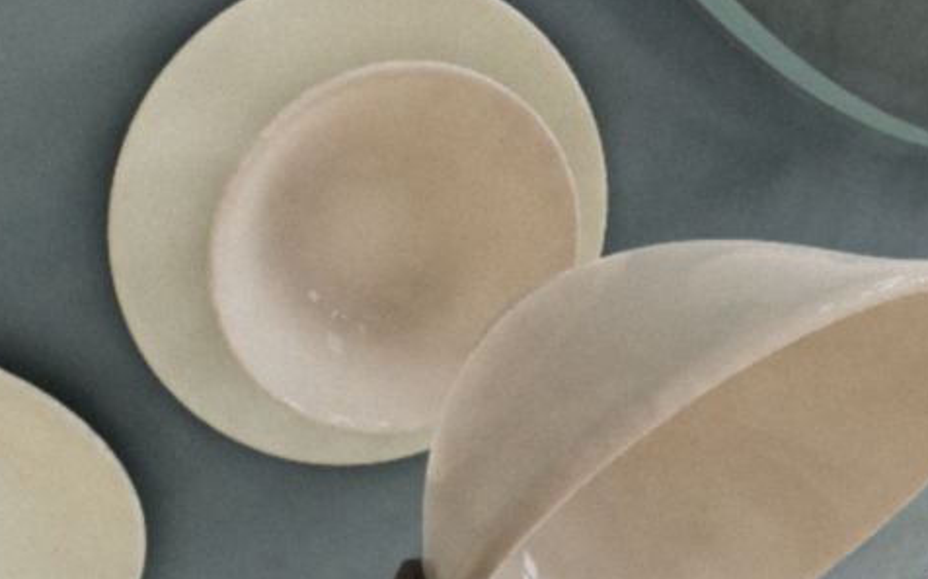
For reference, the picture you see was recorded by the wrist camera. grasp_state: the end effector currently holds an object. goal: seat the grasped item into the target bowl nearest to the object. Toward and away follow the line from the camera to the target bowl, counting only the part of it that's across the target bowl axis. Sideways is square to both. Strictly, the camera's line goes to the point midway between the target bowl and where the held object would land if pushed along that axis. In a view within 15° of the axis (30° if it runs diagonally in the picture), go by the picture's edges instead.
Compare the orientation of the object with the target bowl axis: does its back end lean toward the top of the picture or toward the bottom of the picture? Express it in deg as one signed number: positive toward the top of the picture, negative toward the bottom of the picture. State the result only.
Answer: -6.6
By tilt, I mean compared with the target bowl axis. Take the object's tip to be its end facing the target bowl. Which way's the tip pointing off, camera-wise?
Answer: Toward the camera.
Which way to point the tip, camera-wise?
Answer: Away from the camera.
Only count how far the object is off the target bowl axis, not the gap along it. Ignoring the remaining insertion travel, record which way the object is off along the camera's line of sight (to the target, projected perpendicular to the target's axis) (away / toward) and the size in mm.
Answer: Away, 22.6 mm
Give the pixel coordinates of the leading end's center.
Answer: (555, 354)
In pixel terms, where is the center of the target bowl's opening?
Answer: (412, 273)
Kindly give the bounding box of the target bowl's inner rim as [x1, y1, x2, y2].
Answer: [220, 72, 571, 427]
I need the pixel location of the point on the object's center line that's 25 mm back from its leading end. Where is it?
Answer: (620, 428)
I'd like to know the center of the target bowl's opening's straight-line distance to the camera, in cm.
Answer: 16.2 cm
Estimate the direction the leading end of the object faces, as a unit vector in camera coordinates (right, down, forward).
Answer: [-0.35, -0.57, 0.74]
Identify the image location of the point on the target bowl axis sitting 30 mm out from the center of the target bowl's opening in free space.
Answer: (451, 313)
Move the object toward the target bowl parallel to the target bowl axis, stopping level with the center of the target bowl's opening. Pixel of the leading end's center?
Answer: (482, 293)
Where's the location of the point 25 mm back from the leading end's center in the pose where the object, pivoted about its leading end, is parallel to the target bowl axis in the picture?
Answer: (621, 410)
